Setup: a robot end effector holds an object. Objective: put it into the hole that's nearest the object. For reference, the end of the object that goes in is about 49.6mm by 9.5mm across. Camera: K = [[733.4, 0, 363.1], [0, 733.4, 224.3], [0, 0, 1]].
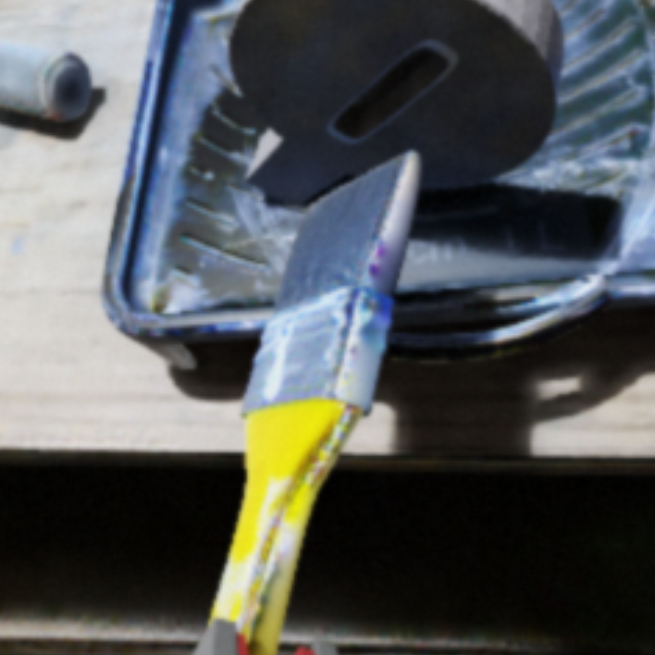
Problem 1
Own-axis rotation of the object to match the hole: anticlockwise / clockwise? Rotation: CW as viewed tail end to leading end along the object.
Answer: Anticlockwise
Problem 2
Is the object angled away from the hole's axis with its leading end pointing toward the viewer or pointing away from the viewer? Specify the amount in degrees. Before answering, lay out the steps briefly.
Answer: Leading end at (361, 182)
50 mm back along its center line: (317, 347)
If it were straight, that would be at (313, 348)
The difference has a component of 1.5 px toward the viewer
At about 1.25 px/mm, that's 1.5 / 1.25 = 1.2 mm
Its tail end leans asin(1.2 / 50) = 1° that way, so its leading end points away from the viewer
Answer: Away, 1 deg
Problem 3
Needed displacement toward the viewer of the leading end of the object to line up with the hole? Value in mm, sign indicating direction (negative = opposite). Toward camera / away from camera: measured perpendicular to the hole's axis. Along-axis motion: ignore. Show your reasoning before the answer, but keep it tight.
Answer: Leading end at (361, 182), hole at (386, 97)
Gap along the axis ≈ 24.1 mm
Pushed straight in, it lands at (380, 115)
Its miss has a component of 18.1 px away from the viewer
Scale that way ≈ 2.1 px/mm
Offset = 18.1 / 2.1 = 8.6 mm
Answer: 8.6
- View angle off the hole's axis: 52 deg
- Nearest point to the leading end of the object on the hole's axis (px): (366, 166)
